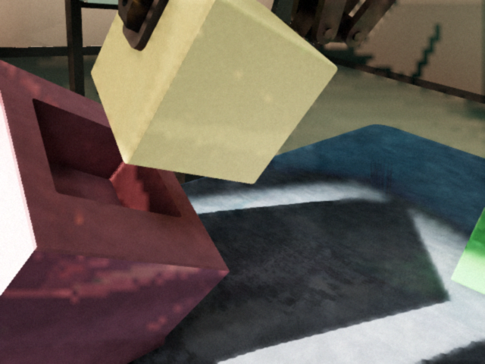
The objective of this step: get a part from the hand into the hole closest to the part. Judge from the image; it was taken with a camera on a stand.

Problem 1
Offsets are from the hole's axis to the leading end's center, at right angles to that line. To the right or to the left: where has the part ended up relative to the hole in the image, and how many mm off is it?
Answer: To the right, 16.3 mm
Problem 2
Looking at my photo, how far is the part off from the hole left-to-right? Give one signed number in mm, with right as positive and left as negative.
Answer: +16.3 mm
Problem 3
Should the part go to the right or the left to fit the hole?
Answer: It should go to the left.
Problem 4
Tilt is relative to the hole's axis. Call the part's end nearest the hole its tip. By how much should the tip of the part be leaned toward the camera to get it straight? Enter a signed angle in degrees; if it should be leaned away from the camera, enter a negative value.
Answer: 6°
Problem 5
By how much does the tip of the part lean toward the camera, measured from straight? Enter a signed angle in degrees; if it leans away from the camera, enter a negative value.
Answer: -6°
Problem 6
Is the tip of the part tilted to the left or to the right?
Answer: The tip is tilted to the right.
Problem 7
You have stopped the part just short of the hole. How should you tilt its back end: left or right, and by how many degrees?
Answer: Right, 7°
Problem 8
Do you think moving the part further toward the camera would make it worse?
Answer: Yes
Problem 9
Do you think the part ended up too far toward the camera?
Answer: Yes
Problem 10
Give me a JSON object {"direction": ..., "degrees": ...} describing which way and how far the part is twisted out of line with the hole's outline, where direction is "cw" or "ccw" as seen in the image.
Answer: {"direction": "cw", "degrees": 3}
